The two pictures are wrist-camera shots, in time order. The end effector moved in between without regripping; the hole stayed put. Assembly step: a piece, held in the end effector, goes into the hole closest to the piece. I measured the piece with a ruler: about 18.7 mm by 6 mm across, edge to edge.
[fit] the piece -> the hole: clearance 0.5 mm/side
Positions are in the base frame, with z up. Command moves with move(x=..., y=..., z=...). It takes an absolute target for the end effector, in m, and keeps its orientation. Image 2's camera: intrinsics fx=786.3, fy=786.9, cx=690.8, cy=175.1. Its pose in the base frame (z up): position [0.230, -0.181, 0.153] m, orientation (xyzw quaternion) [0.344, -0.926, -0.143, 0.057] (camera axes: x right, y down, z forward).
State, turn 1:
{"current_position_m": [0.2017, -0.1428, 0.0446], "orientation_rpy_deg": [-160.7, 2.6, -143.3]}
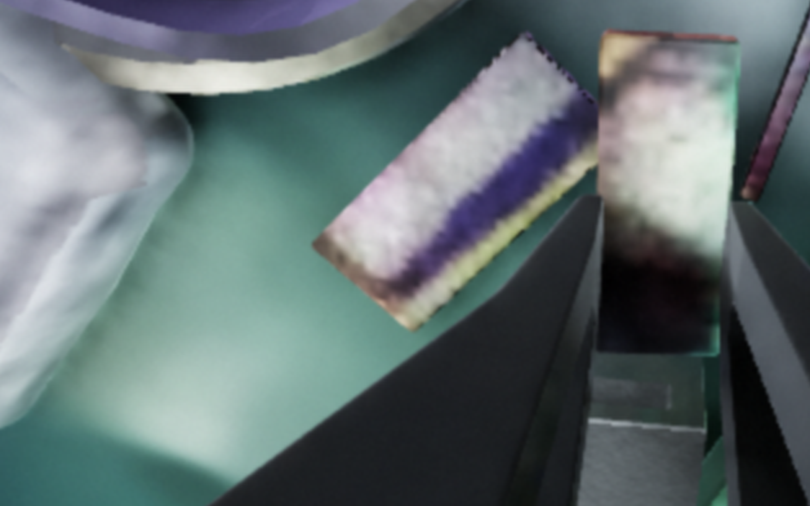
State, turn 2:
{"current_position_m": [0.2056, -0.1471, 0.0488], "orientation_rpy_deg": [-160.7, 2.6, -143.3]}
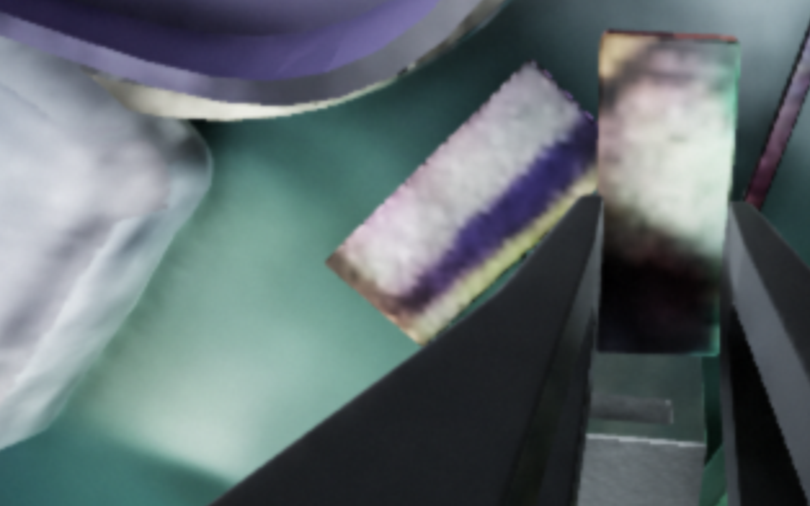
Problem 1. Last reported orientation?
[-160.7, 2.6, -143.3]
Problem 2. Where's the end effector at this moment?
[0.2056, -0.1471, 0.0488]
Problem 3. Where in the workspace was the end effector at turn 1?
[0.2017, -0.1428, 0.0446]
